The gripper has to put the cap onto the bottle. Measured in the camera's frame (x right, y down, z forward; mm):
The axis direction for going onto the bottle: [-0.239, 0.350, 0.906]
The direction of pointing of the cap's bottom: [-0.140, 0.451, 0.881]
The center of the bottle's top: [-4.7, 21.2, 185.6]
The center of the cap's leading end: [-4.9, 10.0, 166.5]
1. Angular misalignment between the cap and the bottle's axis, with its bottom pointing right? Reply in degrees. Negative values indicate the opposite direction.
+5.7

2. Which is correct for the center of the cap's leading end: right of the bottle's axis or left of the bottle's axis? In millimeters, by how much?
left, 5 mm

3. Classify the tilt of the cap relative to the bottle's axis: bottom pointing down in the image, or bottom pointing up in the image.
down

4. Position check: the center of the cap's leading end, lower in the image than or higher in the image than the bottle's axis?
higher
